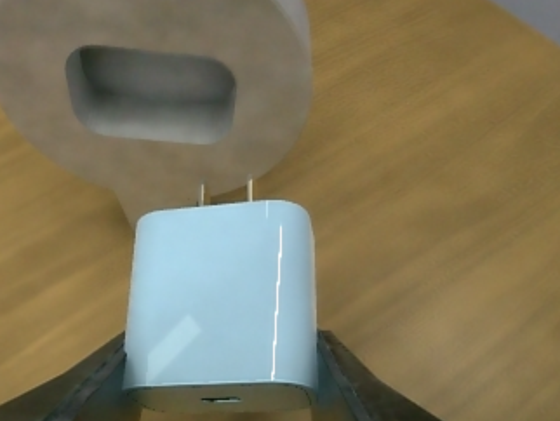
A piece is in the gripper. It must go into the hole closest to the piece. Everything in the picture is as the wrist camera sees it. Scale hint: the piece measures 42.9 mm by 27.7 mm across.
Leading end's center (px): (228, 180)
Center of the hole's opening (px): (152, 99)
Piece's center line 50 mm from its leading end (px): (222, 363)
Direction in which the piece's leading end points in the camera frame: [0.02, -0.92, 0.38]
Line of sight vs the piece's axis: 56°
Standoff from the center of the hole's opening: 31.6 mm
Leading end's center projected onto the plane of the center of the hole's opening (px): (232, 96)
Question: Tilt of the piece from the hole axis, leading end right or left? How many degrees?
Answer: Left, 1°
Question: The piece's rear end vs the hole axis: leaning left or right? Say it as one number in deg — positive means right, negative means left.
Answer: 1
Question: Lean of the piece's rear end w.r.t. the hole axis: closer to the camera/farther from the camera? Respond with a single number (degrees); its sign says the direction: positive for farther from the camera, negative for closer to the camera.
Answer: 7
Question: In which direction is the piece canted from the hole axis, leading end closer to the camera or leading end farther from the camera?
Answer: Closer
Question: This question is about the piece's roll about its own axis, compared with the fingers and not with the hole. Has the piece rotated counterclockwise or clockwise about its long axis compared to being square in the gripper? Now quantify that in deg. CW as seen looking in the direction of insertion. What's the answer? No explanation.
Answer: Counterclockwise, 11°
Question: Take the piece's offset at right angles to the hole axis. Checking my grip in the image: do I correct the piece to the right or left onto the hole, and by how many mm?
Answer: Left, 22.8 mm
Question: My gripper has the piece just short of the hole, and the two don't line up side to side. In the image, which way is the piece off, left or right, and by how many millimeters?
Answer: Right, 22.8 mm
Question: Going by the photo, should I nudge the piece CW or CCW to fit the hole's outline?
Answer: Nudge it 18° CW.
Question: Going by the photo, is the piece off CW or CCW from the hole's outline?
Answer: It's off 18° CCW.
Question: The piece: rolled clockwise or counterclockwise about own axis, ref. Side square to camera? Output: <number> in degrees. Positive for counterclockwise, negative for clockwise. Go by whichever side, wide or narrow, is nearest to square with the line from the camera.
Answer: 15
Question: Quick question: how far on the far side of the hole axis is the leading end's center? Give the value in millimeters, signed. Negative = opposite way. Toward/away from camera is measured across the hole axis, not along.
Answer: -5.1
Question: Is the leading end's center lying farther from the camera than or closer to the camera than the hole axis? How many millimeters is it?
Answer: Closer, 5.1 mm
